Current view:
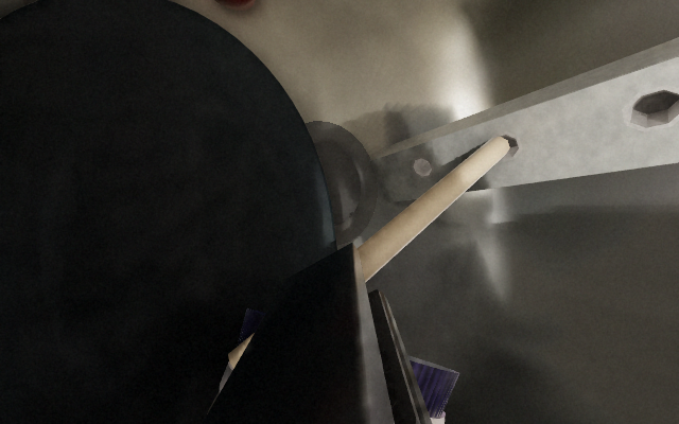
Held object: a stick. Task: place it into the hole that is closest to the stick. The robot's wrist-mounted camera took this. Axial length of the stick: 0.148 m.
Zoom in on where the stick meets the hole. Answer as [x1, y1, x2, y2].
[430, 90, 540, 200]
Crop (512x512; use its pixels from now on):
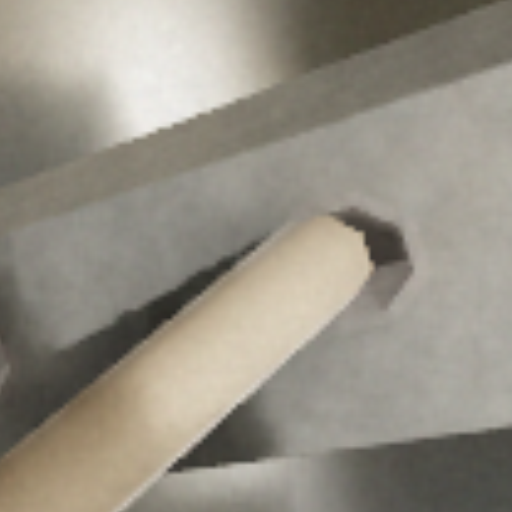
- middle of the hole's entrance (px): (343, 265)
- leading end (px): (318, 262)
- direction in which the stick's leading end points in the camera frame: [0.74, -0.53, 0.42]
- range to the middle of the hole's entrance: 16.2 cm
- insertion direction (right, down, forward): [0.66, -0.53, 0.53]
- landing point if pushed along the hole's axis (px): (324, 255)
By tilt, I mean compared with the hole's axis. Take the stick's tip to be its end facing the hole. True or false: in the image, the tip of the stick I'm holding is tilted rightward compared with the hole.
True
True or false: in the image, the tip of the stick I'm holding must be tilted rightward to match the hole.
False
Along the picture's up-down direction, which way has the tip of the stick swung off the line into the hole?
Upward
